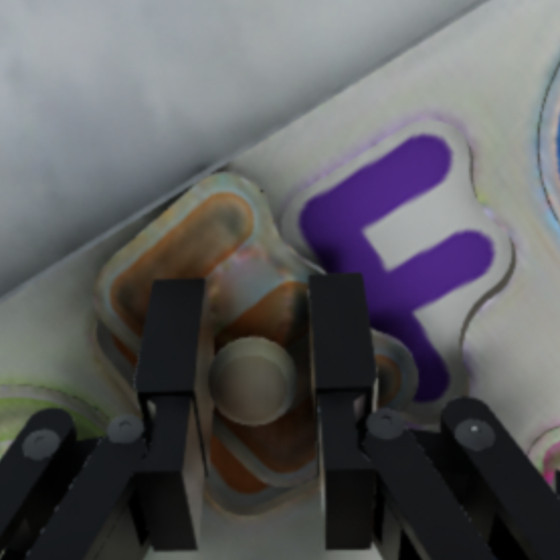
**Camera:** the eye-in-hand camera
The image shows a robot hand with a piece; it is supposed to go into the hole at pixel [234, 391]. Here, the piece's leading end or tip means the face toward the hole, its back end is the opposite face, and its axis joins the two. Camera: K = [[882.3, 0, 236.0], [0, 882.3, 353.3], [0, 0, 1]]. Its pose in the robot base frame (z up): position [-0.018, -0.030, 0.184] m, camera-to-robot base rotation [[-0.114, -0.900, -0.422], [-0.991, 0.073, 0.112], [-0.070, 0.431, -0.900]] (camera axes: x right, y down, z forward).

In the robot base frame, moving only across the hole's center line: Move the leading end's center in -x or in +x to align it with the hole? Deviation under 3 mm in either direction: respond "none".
-x

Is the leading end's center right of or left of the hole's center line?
right

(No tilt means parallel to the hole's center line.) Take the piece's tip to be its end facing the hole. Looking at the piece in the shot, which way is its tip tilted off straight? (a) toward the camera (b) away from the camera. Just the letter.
b

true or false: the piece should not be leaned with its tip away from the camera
true

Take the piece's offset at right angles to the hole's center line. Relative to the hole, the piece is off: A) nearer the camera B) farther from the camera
A

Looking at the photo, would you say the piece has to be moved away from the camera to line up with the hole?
Yes

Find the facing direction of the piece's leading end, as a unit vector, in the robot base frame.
[-0.12, 0.02, -0.99]

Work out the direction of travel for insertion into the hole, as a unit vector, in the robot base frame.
[0.00, 0.00, -1.00]

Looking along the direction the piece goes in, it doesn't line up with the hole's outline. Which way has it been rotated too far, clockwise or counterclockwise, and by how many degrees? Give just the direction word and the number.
counterclockwise 8

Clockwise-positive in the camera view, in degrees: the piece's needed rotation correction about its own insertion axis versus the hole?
8°

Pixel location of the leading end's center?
(257,333)

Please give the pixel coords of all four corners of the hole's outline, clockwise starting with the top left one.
(73,331), (230,228), (389,450), (237,530)

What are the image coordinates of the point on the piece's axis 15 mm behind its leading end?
(252,365)

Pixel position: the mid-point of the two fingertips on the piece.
(258,326)

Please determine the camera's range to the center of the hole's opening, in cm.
14.6 cm

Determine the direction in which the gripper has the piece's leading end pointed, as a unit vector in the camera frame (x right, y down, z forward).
[0.06, -0.32, 0.95]

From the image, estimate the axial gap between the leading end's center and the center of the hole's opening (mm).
7.2 mm

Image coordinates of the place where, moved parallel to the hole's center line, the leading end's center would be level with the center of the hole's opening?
(259,314)
